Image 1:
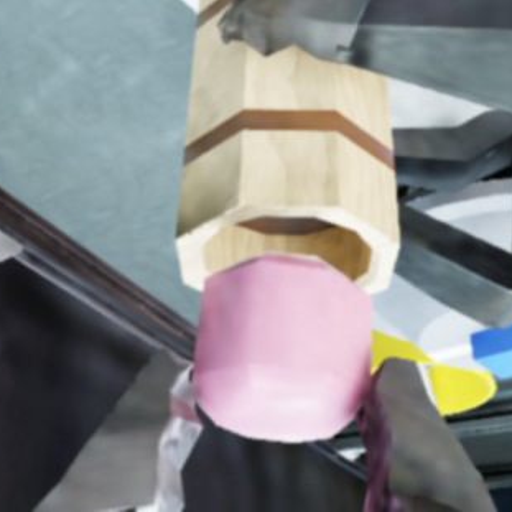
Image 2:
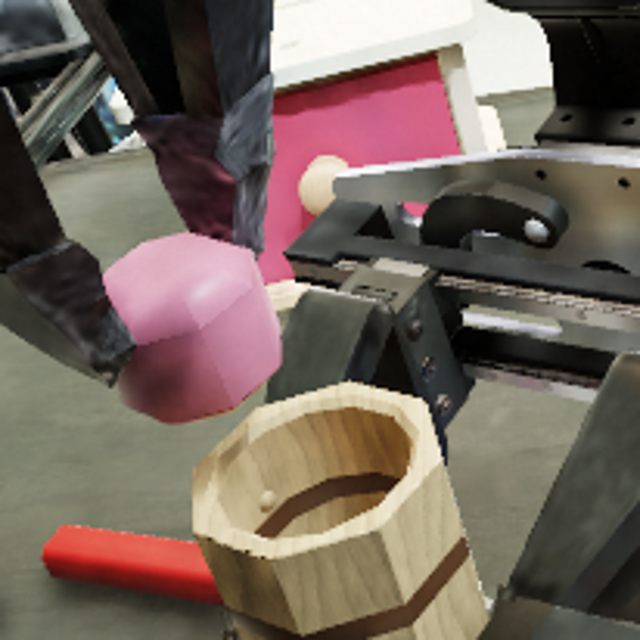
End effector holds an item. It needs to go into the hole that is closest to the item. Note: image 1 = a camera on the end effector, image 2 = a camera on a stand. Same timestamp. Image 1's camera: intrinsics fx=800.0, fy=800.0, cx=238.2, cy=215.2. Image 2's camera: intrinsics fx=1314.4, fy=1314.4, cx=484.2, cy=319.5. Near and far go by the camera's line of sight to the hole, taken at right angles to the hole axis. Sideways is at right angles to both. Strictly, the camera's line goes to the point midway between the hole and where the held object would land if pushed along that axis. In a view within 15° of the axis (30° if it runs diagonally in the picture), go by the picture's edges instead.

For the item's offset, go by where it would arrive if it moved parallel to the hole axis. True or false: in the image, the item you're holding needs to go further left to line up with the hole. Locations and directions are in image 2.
False
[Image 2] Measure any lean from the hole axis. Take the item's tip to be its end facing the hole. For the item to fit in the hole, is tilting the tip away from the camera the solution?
No
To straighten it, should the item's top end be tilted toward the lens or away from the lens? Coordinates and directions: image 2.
Away from the lens, 4 degrees.
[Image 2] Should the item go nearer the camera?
Yes
